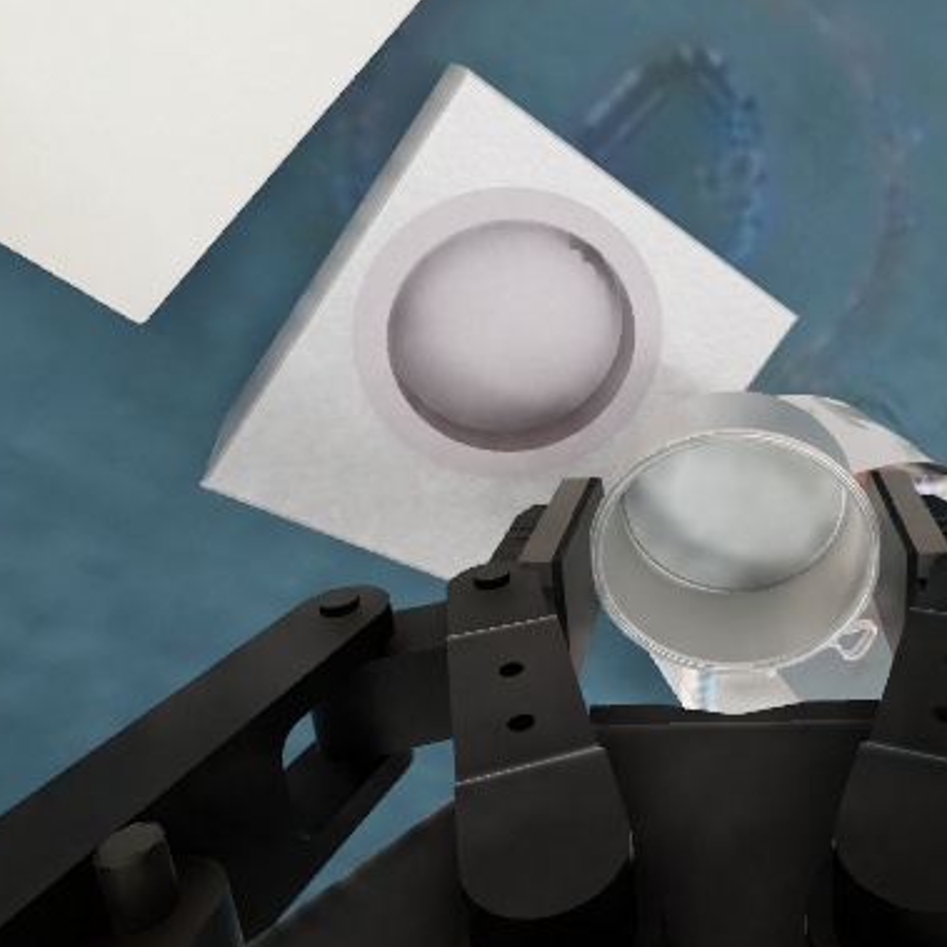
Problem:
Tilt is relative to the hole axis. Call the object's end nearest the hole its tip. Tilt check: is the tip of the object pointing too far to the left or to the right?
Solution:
right
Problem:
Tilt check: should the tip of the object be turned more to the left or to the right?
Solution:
left
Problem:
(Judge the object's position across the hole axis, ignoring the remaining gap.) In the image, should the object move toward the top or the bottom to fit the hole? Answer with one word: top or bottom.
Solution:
top
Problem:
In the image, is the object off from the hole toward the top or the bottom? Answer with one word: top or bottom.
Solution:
bottom
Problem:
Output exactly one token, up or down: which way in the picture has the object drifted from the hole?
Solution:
down
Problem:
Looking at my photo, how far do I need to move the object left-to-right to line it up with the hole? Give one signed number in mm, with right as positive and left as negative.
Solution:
-33.8 mm
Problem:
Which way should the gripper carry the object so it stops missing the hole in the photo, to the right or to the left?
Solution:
It should carry it to the left.
